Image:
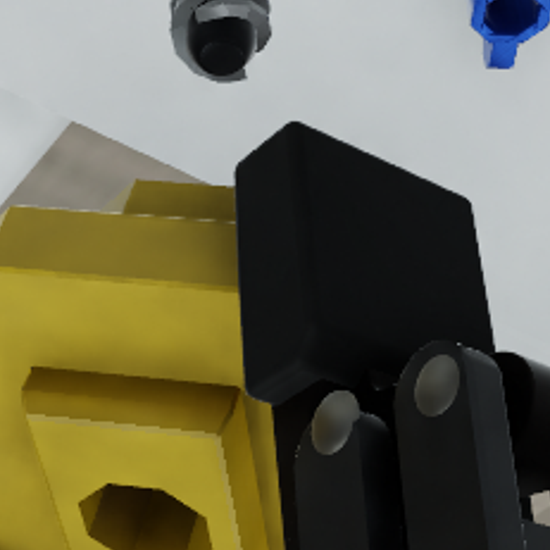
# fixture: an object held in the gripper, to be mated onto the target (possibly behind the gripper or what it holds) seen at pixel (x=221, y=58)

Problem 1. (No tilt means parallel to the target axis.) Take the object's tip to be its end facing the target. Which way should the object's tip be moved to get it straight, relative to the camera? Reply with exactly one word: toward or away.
toward
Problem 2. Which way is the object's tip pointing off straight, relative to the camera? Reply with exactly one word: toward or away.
away
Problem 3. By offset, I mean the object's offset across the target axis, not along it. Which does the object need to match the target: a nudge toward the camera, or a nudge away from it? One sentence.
It needs a nudge toward the camera.
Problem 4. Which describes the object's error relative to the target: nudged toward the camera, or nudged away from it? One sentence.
It's nudged away from the camera.
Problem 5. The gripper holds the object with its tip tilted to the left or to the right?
The tip is tilted to the right.
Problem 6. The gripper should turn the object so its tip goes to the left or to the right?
So the tip goes to the left.
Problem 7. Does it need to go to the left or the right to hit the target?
right
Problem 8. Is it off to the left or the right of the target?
left
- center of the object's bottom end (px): (221, 296)
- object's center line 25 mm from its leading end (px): (150, 512)
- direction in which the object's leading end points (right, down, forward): [0.20, -0.74, 0.64]
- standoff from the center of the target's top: 25.2 mm
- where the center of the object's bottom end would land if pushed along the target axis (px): (215, 105)
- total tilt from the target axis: 15.1°
